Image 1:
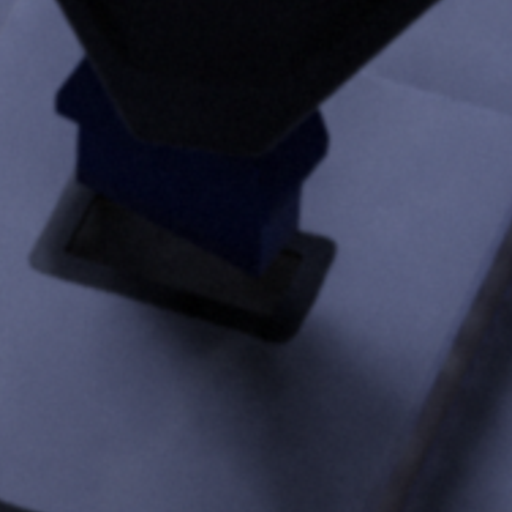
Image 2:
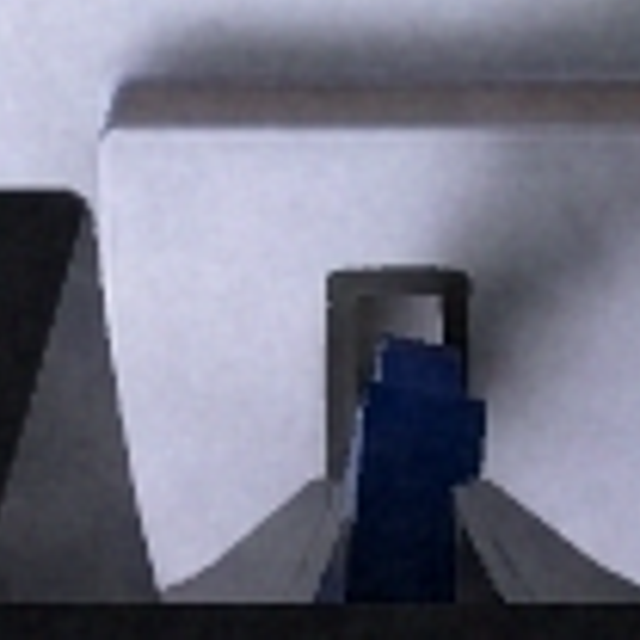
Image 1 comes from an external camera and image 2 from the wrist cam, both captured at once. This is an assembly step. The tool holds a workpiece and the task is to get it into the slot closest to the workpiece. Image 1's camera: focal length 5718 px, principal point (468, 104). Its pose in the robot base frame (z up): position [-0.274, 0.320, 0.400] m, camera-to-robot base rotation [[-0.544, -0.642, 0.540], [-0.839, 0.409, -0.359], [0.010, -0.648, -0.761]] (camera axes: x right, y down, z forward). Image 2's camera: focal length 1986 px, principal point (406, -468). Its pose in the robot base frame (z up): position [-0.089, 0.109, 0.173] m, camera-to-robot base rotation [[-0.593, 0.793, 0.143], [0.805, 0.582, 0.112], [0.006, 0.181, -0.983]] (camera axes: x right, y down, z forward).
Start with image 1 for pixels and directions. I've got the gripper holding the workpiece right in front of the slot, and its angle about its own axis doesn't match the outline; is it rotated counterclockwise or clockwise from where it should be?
It's rotated 10° clockwise from where it should be.
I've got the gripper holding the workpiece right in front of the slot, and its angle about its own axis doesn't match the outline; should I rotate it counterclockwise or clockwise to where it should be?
Rotate it 10° counterclockwise.
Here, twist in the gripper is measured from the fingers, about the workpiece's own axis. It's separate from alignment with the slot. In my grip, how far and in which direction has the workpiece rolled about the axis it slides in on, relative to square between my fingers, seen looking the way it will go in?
10° clockwise
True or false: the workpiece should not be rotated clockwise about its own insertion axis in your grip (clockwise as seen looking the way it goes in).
True
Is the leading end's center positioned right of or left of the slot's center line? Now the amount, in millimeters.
right, 0.4 mm
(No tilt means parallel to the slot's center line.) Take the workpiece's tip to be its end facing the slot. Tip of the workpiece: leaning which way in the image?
Left
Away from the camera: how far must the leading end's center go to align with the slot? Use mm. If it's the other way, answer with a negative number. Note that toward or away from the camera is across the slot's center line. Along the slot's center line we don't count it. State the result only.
+0.5
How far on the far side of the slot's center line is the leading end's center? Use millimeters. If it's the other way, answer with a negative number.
-0.5
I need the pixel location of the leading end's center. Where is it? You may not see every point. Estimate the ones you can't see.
(186, 205)
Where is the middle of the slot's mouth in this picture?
(183, 253)
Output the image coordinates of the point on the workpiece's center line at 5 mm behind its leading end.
(189, 167)
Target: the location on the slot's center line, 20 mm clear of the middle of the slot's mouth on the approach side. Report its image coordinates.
(177, 100)
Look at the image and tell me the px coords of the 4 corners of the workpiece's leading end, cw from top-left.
(117, 132), (298, 229), (257, 278), (75, 181)
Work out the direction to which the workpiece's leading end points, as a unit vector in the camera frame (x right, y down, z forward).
[-0.08, 0.64, 0.77]
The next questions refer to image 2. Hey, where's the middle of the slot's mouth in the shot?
(397, 399)
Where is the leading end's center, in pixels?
(401, 445)
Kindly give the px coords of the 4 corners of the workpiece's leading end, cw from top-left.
(382, 333), (460, 347), (419, 554), (342, 541)
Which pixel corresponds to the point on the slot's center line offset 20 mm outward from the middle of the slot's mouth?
(397, 561)
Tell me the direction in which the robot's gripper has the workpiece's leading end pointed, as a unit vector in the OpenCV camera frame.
[0.00, -0.12, 0.99]
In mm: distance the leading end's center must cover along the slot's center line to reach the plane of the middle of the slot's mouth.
7.1 mm
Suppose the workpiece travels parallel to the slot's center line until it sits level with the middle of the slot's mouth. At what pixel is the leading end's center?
(400, 392)
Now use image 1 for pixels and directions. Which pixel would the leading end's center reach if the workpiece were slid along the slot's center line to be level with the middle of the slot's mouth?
(189, 258)
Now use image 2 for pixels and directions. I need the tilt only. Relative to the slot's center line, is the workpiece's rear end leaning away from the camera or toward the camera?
toward
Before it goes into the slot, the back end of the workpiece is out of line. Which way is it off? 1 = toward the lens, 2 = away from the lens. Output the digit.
1
